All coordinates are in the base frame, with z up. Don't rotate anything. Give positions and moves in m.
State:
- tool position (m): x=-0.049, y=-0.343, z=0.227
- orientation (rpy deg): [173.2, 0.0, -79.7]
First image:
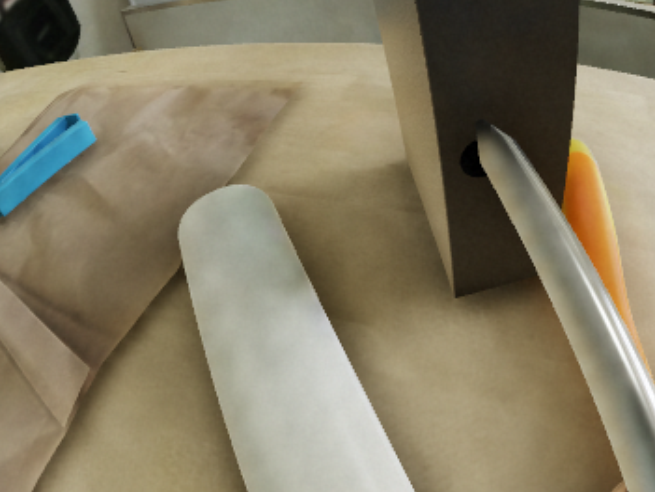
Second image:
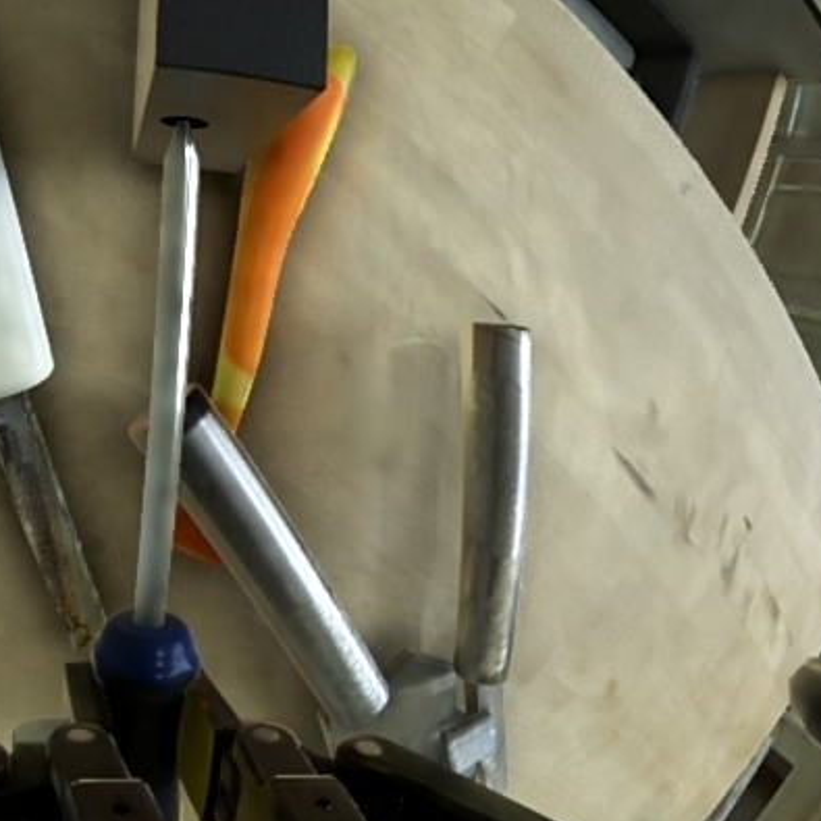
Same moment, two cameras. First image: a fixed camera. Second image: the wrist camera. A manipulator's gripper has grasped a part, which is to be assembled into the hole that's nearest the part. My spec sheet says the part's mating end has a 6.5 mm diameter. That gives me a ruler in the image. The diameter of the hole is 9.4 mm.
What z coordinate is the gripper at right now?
0.227 m
